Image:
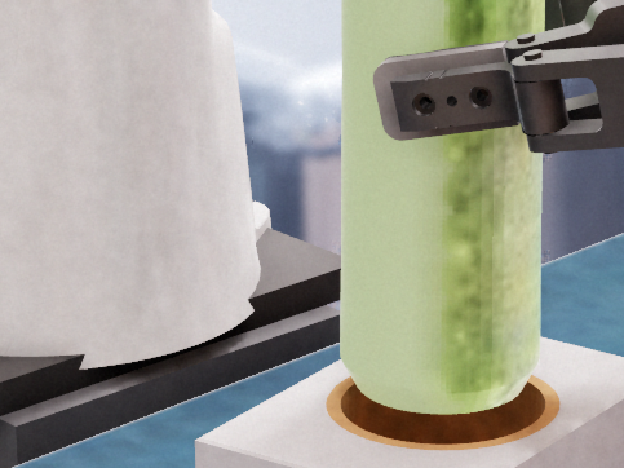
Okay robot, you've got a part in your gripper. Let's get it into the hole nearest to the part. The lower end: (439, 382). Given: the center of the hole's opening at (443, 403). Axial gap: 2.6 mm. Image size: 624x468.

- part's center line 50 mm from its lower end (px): (442, 218)
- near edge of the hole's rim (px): (443, 444)
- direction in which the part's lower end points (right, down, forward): [0.00, 0.92, 0.38]
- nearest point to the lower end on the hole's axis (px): (443, 394)
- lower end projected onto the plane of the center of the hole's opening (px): (439, 391)
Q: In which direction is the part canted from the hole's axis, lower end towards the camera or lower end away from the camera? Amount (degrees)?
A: 0 degrees
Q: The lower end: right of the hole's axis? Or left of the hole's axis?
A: left
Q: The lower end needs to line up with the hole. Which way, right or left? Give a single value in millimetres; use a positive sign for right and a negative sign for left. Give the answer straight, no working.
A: 1.0
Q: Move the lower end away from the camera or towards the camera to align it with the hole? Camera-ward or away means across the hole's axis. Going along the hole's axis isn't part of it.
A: towards
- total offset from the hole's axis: 8.6 mm
